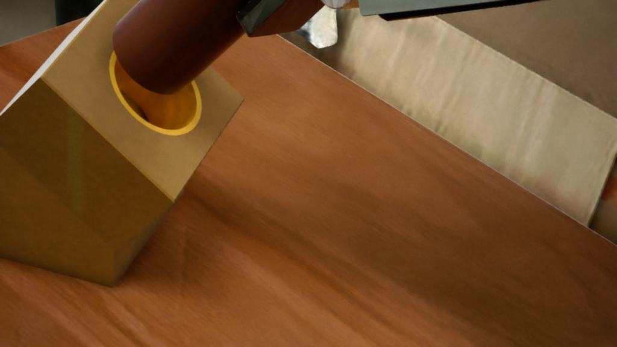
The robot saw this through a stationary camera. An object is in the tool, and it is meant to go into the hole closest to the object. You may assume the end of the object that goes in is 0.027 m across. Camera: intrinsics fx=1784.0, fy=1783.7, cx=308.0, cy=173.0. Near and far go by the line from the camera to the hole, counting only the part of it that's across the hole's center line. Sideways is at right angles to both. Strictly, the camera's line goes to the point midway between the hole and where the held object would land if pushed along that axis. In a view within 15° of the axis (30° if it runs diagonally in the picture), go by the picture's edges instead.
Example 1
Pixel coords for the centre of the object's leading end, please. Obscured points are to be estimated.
(151, 55)

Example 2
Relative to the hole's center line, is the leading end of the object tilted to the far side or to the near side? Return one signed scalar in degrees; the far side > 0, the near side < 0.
1

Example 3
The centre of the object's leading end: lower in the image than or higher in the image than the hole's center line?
Higher

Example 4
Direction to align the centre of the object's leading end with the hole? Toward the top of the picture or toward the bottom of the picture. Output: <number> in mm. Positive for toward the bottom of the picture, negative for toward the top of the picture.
7.7

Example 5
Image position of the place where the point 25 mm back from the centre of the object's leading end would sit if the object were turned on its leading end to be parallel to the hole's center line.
(202, 8)

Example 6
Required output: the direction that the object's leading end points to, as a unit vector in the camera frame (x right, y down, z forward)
[-0.61, 0.48, 0.64]

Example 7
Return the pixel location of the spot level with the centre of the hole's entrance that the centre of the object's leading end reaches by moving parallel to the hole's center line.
(138, 66)

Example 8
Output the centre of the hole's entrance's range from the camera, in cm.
52.4 cm

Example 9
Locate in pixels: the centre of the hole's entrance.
(156, 86)
